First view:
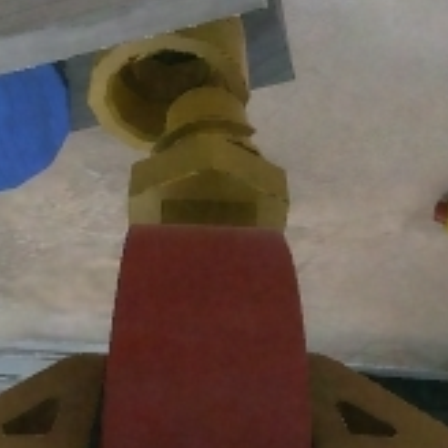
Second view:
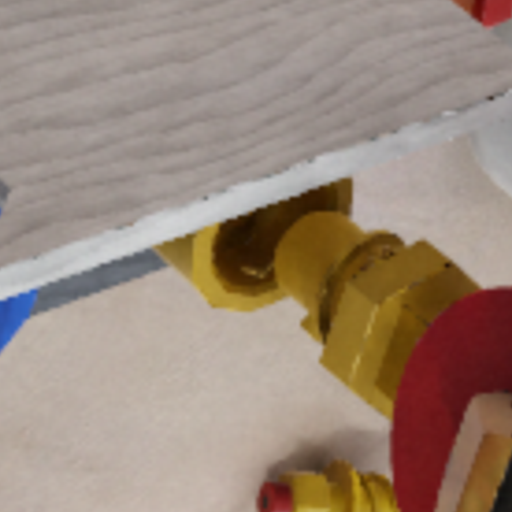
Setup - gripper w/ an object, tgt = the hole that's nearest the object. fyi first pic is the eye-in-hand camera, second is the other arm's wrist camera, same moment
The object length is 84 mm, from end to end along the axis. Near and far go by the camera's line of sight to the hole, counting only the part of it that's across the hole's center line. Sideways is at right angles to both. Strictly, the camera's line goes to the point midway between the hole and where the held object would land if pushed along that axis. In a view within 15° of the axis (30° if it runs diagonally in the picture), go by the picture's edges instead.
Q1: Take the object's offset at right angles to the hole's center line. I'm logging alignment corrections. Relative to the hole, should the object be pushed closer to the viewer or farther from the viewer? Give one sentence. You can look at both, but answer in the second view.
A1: It should be pushed closer to the viewer.
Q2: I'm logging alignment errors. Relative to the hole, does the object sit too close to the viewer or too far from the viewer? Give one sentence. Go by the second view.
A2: It sits too far from the viewer.
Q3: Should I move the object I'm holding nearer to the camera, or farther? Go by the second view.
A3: I should move it nearer.
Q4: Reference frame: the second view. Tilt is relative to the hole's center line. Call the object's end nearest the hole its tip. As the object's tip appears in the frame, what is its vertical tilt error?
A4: Tip tilted down
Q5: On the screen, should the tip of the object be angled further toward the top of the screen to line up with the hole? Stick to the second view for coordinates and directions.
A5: Yes
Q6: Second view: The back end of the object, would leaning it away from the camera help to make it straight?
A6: Yes
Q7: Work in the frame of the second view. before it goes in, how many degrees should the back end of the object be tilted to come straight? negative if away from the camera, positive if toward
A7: -3°
